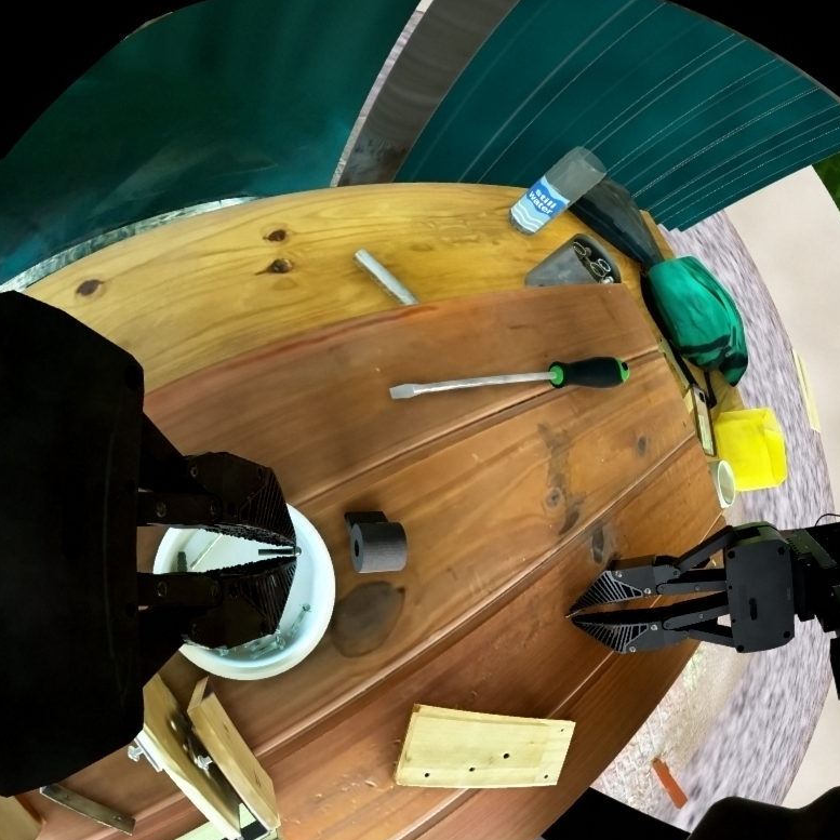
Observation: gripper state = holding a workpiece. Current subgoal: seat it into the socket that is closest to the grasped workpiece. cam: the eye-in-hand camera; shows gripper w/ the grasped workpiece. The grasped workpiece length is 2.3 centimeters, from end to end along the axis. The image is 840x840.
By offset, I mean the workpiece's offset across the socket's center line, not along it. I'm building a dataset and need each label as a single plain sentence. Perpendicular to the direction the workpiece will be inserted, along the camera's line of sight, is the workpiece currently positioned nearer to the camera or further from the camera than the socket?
It is positioned nearer to the camera.
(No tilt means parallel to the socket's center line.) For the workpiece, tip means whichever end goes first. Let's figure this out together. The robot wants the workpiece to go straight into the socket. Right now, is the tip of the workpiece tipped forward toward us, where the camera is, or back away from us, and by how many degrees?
Forward toward us, 13 degrees.
